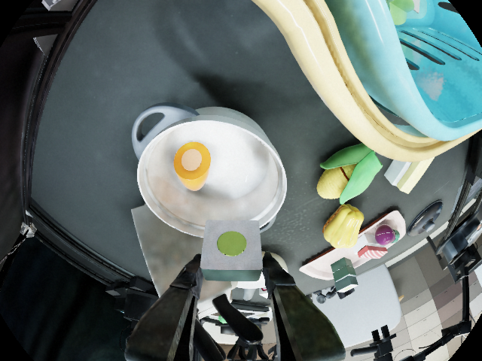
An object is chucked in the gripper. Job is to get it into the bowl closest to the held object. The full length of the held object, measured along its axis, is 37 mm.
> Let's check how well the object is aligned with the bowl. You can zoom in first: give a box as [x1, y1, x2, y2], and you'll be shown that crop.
[80, 71, 370, 361]
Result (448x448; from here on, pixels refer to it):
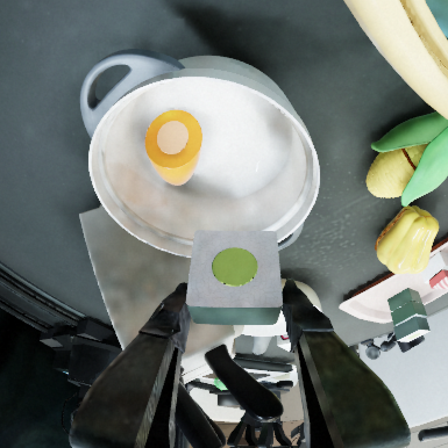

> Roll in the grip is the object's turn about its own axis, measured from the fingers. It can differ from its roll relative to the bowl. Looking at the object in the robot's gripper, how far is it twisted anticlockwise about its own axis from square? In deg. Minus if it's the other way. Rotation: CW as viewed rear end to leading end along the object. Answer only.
0

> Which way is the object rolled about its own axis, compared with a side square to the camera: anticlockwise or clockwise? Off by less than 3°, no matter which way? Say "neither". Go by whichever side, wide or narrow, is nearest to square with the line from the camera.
neither

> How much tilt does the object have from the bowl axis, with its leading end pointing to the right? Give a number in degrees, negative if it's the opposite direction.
0

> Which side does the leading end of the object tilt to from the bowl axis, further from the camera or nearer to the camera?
Nearer

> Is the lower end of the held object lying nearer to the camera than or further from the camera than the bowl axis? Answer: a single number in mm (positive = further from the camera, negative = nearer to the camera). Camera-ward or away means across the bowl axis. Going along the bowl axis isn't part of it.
12.9

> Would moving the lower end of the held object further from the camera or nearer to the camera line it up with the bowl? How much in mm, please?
Nearer, 12.9 mm

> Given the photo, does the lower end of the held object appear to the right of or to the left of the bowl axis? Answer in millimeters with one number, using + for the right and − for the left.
19.0
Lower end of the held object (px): (235, 243)
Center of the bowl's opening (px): (200, 191)
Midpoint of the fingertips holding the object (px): (235, 284)
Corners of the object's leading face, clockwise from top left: (194, 229), (276, 230), (272, 255), (199, 254)
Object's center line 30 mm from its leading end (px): (234, 302)
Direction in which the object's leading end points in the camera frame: [-0.01, -0.65, 0.76]
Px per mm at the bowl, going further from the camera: 1.5
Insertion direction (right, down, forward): [-0.01, -0.62, 0.79]
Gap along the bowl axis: 20.2 mm
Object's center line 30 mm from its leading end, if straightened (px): (234, 300)
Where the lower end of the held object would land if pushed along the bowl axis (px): (236, 212)
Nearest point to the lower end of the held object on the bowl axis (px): (195, 222)
